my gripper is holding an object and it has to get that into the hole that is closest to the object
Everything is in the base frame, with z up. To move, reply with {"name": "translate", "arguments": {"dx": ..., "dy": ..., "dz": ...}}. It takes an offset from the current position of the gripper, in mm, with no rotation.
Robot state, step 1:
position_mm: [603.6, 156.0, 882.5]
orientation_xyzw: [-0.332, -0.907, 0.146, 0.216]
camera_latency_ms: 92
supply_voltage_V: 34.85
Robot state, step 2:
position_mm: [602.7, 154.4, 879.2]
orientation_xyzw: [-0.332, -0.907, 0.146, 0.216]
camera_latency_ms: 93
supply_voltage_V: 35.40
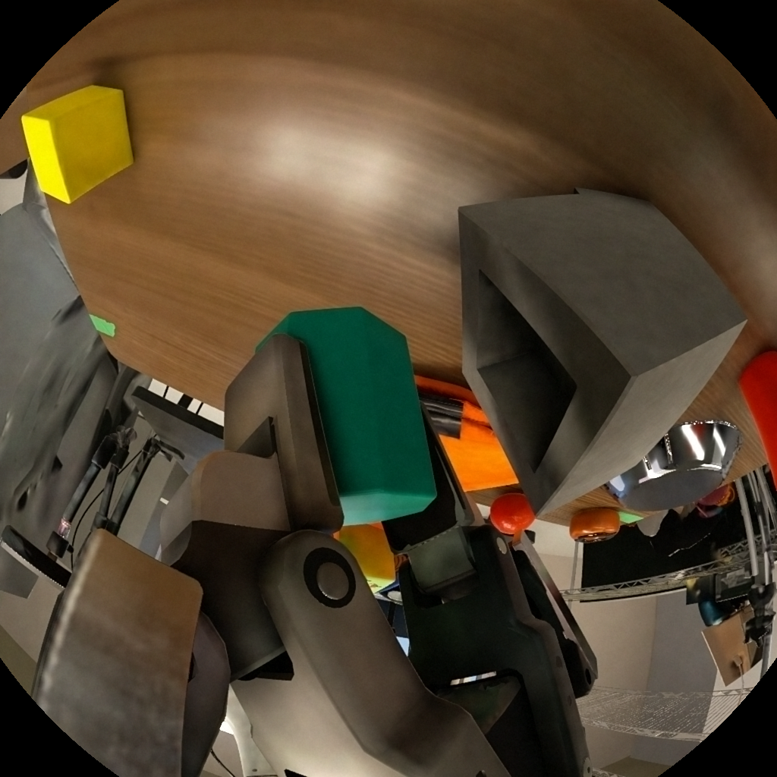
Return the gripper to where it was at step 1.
{"name": "translate", "arguments": {"dx": 0.9, "dy": 1.6, "dz": 3.3}}
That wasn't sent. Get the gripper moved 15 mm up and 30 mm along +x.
{"name": "translate", "arguments": {"dx": 30.0, "dy": 0.0, "dz": 15.0}}
